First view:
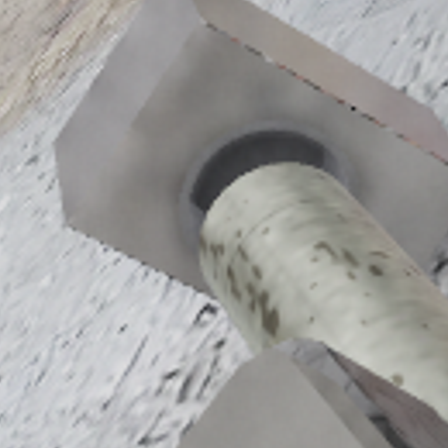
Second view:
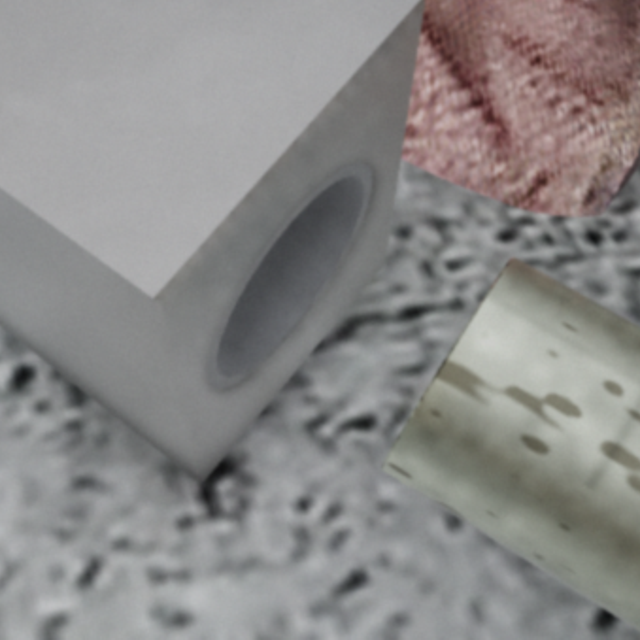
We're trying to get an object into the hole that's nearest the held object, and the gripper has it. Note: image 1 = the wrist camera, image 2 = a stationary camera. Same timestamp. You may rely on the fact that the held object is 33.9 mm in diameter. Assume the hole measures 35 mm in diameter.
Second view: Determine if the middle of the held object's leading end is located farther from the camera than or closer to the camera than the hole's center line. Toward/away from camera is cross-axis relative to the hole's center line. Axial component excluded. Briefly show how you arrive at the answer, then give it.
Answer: The second view: leading end at (446, 363), hole at (292, 279)
The first view: leading end at (280, 241), hole at (270, 205)
Let g be the gap along the axis, d the offset away from the second view's camera, and s the offset downward in the second view
s ≈ -2.3 mm
In the second view it looks 23.8 mm out along the axis: 0.96 g + 0.27 d = 23.8
In the first view it looks -0.9 mm across the axis (right is positive): 0.85 d - 0.53 s = -0.9
Solving: g = 25.5 mm, d = -2.5 mm
Answer: Closer

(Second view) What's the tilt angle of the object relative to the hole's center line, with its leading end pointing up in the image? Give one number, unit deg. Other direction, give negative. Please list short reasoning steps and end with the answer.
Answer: Leading end at (446, 363)
10 mm back along its center line: (511, 402)
If it were straight, that would be at (509, 405)
The difference has a component of 4.6 px up in the image
At about 7.49 px/mm, that's 4.6 / 7.49 = 0.6 mm
Its tail end leans asin(0.6 / 10) = 3° that way, so its leading end points down in the image
Answer: -3

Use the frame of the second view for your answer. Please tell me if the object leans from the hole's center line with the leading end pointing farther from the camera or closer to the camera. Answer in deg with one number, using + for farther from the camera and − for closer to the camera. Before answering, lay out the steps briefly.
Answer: If it were straight, the object would be seen about 83° from end-on
It's seen about 89° from end-on
Its tail end leans 89 - 83 = 6° farther from the camera, so its leading end points closer to the camera
Answer: -6
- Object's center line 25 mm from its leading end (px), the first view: (317, 288)
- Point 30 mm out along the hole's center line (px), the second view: (466, 398)
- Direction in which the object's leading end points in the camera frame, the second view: [-0.82, -0.51, 0.26]
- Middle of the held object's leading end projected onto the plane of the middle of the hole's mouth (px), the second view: (297, 263)
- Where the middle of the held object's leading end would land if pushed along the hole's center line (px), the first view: (261, 193)
